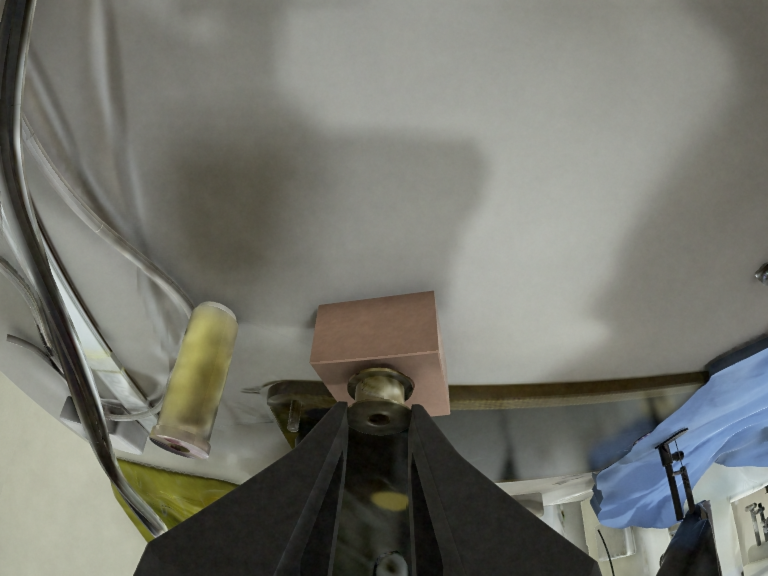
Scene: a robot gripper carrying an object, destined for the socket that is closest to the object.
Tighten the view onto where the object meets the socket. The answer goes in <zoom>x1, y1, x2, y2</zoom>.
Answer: <zoom>300, 300, 460, 460</zoom>
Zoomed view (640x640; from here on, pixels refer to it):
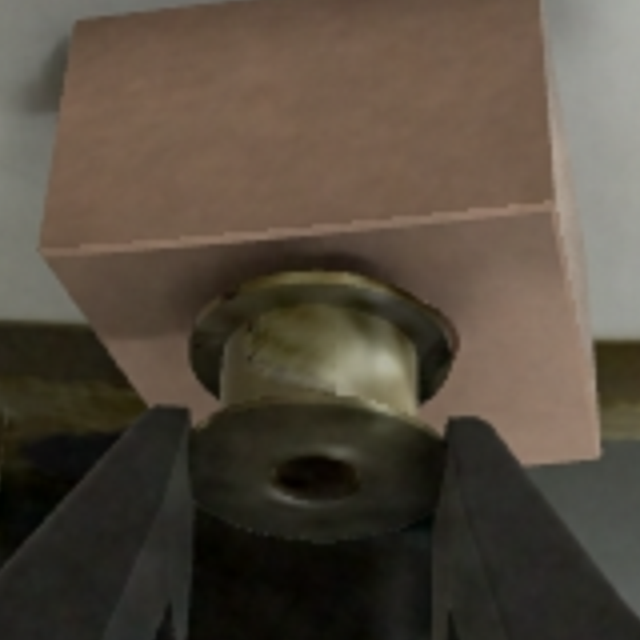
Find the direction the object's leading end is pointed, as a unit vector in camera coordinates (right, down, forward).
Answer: [0.02, -0.65, 0.76]
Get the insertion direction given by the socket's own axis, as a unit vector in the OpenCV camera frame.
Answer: [0.02, -0.74, 0.67]
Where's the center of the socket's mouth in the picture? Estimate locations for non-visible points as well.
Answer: [326, 346]
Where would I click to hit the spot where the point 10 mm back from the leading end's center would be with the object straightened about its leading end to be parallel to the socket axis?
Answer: [316, 468]
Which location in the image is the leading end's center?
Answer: [320, 351]
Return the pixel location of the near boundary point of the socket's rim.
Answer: [328, 279]
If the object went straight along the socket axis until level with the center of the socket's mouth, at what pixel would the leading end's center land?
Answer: [322, 292]
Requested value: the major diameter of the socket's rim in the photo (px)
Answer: 266
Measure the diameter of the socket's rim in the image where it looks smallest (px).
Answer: 123
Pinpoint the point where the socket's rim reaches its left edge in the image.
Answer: [192, 341]
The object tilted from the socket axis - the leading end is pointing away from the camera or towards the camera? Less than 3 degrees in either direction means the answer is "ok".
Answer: Away
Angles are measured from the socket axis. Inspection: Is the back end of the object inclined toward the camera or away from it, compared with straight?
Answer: The back end is inclined 7° toward the camera.
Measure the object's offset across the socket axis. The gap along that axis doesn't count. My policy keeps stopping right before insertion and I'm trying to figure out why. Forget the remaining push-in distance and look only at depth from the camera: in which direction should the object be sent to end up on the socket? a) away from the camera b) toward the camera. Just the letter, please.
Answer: a
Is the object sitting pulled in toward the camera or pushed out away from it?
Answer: Pulled in toward the camera, 9.2 mm.
